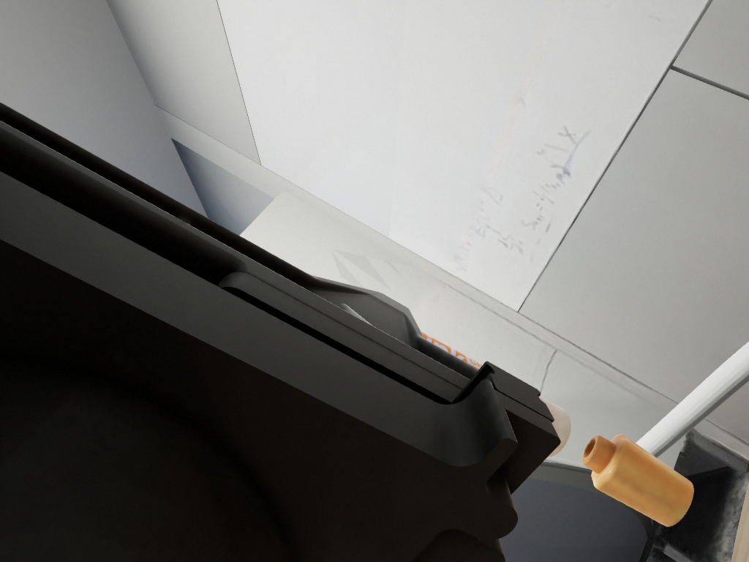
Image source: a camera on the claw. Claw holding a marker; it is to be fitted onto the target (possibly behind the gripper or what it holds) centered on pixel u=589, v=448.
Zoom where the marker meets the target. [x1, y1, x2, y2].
[510, 370, 620, 480]
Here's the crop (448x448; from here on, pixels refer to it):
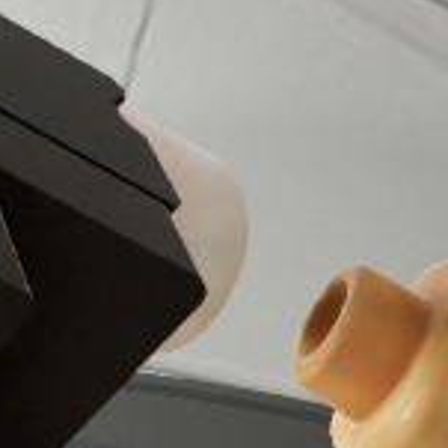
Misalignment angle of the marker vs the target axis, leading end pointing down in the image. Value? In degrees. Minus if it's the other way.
-3.6
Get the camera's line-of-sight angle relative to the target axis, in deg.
76.4°
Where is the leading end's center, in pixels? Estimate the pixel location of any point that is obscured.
(170, 252)
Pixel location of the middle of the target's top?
(323, 318)
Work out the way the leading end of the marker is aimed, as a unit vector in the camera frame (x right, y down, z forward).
[0.85, 0.47, 0.23]
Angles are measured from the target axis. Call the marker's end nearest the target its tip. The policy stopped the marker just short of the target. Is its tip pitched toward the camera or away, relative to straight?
Its tip is pitched away from the camera.
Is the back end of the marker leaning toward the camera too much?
Yes
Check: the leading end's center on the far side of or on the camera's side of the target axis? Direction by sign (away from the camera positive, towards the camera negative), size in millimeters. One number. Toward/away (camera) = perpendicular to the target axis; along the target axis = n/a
5.0
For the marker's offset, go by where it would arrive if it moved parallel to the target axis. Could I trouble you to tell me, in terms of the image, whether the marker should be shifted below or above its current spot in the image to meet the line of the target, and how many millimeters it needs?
Above, 2.1 mm
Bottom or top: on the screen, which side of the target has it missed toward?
bottom
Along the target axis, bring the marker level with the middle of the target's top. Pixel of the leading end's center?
(296, 332)
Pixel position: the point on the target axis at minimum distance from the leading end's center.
(193, 236)
